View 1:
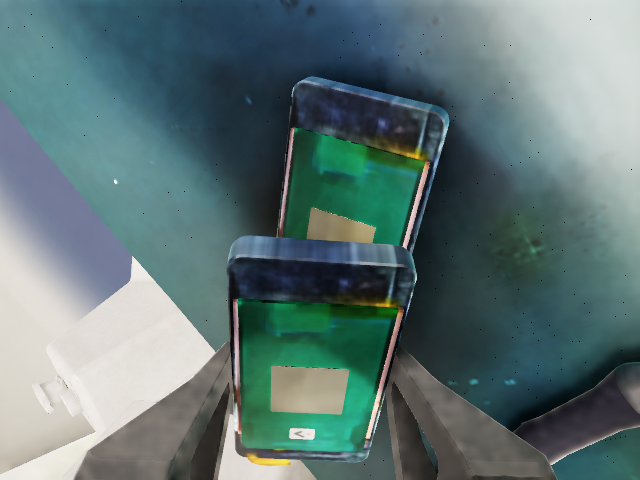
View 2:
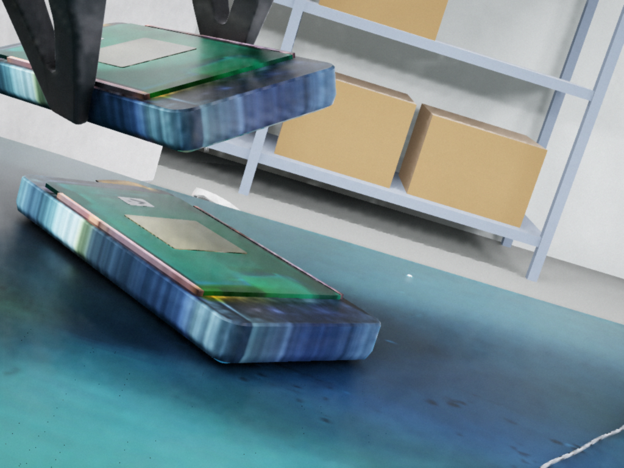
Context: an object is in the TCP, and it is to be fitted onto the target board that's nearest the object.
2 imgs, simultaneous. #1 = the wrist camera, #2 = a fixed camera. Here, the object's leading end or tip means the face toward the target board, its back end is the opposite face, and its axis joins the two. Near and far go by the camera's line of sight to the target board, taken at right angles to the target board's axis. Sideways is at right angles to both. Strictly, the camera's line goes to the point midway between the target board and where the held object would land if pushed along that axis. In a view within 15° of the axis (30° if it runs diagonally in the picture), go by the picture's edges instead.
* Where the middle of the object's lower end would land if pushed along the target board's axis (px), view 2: (120, 199)
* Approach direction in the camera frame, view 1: [0.36, -0.45, 0.82]
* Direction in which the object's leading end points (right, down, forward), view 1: [0.00, -0.62, 0.79]
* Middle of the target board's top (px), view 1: (339, 243)

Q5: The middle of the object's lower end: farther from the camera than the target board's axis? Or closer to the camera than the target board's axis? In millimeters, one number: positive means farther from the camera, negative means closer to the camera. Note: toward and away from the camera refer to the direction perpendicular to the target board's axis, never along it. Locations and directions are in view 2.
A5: 20.7

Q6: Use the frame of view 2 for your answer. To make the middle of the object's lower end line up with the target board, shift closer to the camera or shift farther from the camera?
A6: Closer

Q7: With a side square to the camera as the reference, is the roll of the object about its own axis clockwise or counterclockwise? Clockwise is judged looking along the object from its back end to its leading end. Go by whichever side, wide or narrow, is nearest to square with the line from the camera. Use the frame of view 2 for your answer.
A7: Counterclockwise
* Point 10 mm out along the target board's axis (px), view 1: (330, 256)
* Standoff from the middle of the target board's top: 31.8 mm

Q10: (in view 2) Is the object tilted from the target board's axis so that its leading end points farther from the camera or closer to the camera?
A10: Farther

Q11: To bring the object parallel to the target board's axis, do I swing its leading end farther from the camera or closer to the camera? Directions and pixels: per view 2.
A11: Closer
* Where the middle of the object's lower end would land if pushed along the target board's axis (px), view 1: (338, 305)
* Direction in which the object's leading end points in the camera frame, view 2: [0.06, 0.92, 0.39]
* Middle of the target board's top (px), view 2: (186, 235)
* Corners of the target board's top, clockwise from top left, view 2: (37, 179), (177, 194), (346, 295), (199, 290)

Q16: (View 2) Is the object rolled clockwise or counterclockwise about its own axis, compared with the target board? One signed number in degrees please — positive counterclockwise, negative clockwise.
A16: 2
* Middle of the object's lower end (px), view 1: (310, 353)
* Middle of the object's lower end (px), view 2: (147, 98)
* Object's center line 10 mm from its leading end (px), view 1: (310, 375)
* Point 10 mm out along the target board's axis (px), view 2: (196, 202)
